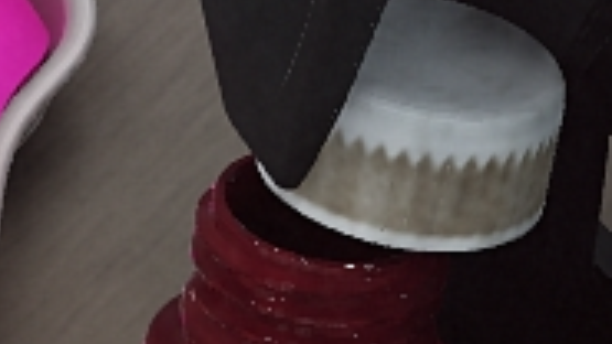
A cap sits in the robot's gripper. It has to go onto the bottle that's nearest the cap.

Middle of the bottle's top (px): (328, 204)
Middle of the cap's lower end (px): (398, 179)
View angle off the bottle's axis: 59°
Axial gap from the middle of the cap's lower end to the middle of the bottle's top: 3 mm
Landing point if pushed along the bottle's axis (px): (394, 204)
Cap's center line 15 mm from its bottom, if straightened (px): (420, 56)
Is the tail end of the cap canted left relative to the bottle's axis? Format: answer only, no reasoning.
No
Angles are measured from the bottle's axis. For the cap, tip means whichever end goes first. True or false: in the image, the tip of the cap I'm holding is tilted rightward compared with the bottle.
False
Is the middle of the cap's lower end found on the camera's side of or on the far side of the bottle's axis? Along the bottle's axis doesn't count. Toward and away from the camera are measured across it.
Far side
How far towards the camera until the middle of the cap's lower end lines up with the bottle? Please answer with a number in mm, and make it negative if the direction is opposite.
2
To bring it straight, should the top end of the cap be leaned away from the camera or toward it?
Lean it 3 degrees toward the camera.
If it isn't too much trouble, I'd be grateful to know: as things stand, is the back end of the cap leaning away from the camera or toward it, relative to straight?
Away
